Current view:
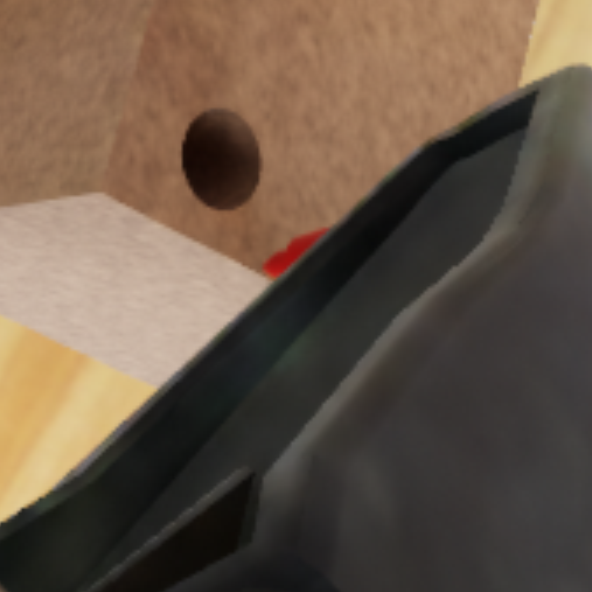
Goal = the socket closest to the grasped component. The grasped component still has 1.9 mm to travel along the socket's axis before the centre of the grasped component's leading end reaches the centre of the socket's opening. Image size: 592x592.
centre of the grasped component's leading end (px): [268, 267]
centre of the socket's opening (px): [221, 159]
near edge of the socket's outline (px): [182, 164]
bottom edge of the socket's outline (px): [228, 210]
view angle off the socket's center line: 40.2°
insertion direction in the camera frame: [-0.60, 0.08, 0.79]
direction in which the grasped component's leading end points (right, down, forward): [-0.54, 0.07, 0.84]
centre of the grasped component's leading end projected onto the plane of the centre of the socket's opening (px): [252, 268]
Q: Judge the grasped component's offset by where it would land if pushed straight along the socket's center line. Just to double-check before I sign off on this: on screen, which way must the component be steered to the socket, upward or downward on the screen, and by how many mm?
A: Upward, 9 mm
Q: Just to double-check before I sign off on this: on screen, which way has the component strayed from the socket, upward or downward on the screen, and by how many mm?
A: Downward, 9 mm
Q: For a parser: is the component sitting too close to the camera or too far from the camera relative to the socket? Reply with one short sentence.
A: It is too far from the camera.
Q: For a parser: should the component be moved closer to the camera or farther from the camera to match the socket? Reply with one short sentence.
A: It should be moved closer to the camera.
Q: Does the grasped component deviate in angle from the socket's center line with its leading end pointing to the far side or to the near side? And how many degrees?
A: far side, 4.3°
